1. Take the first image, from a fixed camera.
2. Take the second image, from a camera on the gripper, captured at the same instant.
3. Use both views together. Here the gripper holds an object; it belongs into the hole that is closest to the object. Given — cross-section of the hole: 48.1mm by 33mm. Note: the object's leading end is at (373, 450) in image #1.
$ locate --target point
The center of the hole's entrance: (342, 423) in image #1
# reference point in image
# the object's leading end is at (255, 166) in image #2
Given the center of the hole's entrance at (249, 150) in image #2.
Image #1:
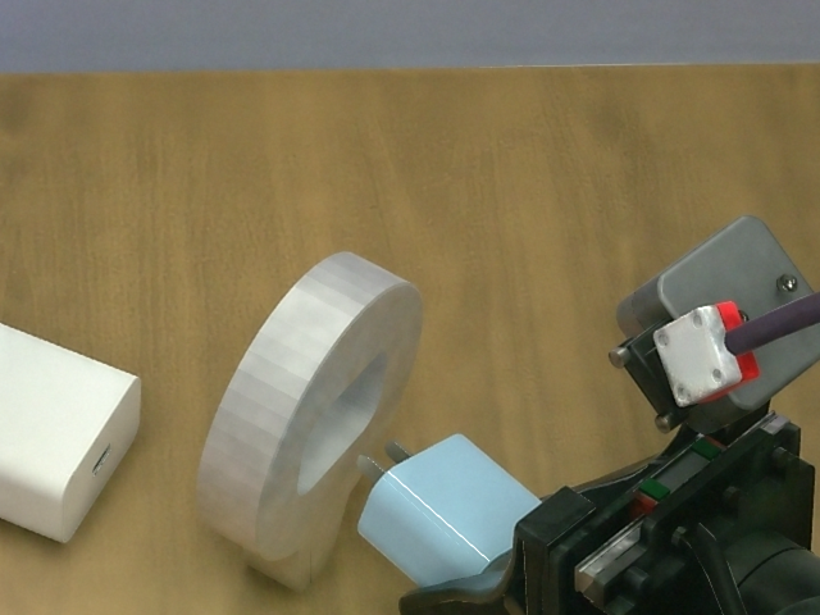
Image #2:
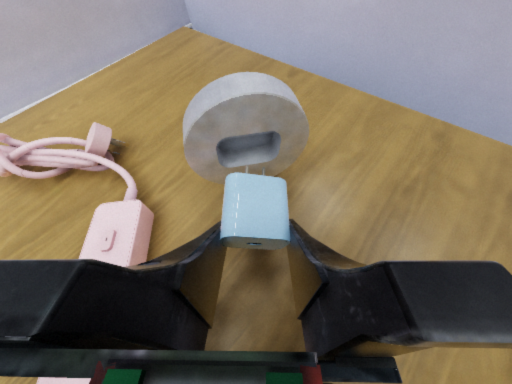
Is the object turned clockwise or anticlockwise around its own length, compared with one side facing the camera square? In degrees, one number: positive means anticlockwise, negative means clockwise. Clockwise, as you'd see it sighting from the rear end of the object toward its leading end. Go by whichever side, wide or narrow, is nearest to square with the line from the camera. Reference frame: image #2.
-11.2
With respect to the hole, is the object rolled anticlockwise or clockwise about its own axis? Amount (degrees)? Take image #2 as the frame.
10.2° clockwise
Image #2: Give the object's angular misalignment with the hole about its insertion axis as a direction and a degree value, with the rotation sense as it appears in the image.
clockwise 10.2 deg
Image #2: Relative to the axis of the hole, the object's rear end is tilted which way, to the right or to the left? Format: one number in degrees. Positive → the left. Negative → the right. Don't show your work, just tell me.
+13.3
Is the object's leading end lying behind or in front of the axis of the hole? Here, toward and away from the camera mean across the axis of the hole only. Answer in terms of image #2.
behind
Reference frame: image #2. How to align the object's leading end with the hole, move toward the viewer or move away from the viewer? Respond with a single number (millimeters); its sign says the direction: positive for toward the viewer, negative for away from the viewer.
+7.7
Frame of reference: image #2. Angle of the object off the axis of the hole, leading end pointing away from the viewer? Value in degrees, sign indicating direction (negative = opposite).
-0.5
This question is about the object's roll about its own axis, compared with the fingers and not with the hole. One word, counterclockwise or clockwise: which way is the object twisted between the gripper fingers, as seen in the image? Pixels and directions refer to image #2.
clockwise
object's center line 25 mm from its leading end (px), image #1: (432, 501)
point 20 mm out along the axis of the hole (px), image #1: (399, 453)
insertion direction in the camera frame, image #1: [-0.85, -0.44, 0.29]
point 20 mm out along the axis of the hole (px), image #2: (255, 171)
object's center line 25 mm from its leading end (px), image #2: (254, 196)
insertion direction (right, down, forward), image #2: [-0.22, -0.84, 0.50]
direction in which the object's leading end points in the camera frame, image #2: [0.01, -0.88, 0.48]
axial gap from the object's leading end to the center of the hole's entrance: 10.2 mm
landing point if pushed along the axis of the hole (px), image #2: (252, 156)
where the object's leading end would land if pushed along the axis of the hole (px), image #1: (344, 435)
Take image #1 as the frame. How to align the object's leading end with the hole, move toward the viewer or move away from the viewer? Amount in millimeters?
7.2 mm toward
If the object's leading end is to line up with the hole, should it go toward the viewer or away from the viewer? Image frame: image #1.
toward
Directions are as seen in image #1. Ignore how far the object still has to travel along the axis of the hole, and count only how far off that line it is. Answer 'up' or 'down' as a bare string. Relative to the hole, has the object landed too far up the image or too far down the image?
down
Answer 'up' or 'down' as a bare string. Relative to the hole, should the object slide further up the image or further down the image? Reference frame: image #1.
up
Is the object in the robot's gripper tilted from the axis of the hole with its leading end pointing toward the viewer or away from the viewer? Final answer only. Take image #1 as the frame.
away
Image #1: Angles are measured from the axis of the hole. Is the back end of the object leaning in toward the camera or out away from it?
toward
